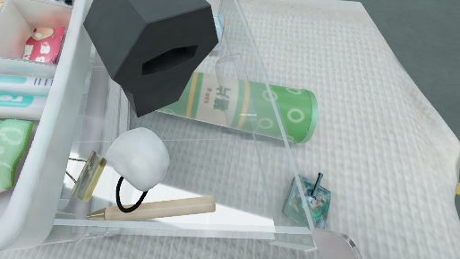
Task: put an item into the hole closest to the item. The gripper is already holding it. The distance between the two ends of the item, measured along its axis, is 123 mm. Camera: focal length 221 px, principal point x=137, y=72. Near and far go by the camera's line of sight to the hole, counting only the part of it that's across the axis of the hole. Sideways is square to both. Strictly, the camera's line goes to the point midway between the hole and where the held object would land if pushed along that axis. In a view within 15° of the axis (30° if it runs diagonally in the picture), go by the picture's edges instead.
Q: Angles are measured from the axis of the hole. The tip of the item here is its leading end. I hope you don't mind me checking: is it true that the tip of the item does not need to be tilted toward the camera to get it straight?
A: Yes
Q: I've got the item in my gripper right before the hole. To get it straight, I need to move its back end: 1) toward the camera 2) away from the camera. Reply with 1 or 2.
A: 1
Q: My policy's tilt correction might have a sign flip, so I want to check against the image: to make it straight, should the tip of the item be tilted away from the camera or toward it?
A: The tip should be tilted away from the camera.
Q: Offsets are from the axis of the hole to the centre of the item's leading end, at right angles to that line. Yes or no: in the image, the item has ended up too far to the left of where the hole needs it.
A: No
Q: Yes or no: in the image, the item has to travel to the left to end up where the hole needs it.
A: Yes
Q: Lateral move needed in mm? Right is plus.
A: -6.7 mm
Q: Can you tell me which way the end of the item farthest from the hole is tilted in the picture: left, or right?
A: Left
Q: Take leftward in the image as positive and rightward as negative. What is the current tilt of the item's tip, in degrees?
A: -17°
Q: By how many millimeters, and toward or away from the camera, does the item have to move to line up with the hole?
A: 8.7 mm away from the camera.
